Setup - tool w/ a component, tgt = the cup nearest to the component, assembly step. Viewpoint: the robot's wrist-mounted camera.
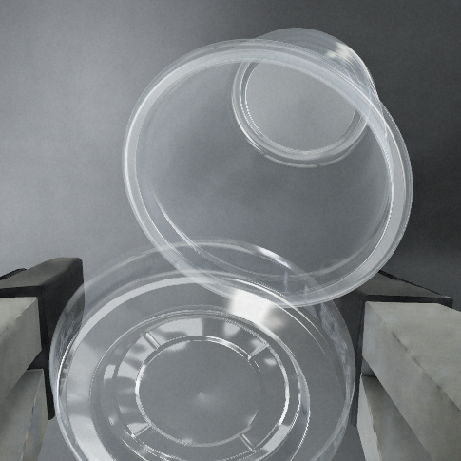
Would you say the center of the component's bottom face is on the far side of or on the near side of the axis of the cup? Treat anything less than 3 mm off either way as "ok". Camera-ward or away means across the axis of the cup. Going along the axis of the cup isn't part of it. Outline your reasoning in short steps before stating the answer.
Leading end at (200, 374), cup at (257, 183)
Gap along the axis ≈ 7.9 mm
Pushed straight on, it lands at (213, 343)
Its miss has a component of 162.3 px to the far side
Scale that way ≈ 5.35 px/mm
Offset = 162.3 / 5.35 = 30.3 mm
=> far side

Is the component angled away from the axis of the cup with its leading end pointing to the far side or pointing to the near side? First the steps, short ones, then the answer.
Leading end at (200, 374)
10 mm back along its center line: (199, 416)
If it were straight, that would be at (181, 418)
The difference has a component of 8.4 px to the near side
At about 5.19 px/mm, that's 8.4 / 5.19 = 1.6 mm
Its rear end leans asin(1.6 / 10) = 9° that way, so its leading end points to the far side
=> far side

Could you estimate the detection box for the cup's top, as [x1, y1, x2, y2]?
[117, 42, 411, 311]

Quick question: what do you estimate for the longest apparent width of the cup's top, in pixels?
301

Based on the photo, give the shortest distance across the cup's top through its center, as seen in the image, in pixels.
259

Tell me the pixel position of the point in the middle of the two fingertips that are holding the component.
(200, 272)

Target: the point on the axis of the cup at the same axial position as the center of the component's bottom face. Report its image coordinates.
(244, 208)
